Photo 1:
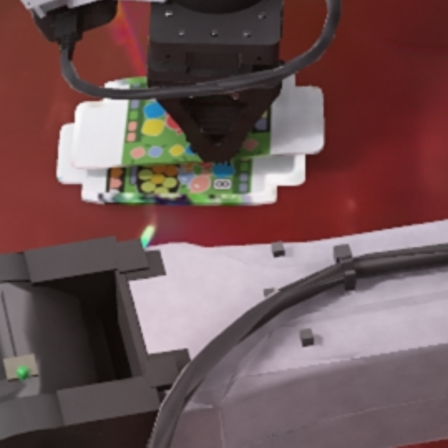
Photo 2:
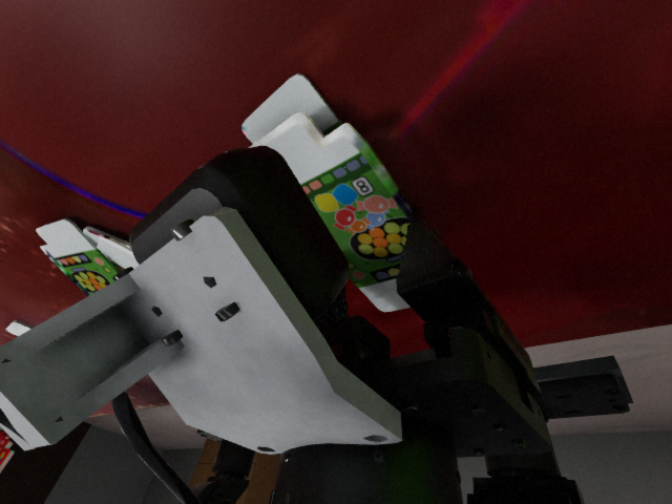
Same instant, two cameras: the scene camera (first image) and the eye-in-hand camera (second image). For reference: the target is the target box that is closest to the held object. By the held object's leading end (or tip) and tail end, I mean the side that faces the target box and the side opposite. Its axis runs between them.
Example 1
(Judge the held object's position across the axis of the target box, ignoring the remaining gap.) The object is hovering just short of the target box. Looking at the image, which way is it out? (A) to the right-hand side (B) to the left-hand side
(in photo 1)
A
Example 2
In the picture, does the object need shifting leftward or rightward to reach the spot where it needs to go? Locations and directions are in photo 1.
It needs shifting leftward.
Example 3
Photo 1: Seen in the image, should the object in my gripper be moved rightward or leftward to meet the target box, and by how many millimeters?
Leftward, 10.0 mm
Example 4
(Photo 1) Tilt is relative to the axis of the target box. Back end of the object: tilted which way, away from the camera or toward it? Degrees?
Toward the camera, 5°
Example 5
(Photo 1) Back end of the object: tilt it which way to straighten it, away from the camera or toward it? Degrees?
Away from the camera, 5°
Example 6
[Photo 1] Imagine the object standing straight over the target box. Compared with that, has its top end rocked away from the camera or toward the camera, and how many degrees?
Toward the camera, 5 degrees.
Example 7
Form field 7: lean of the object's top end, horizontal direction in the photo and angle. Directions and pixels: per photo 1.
Left, 6°
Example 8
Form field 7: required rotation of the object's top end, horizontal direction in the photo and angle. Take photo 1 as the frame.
Right, 6°
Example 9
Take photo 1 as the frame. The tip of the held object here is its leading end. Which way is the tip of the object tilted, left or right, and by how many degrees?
Right, 6 degrees
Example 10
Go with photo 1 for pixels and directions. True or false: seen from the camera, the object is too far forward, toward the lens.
False
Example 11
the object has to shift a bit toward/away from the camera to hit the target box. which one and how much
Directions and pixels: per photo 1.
toward, 11.0 mm
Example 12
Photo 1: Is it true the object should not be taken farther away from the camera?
Yes
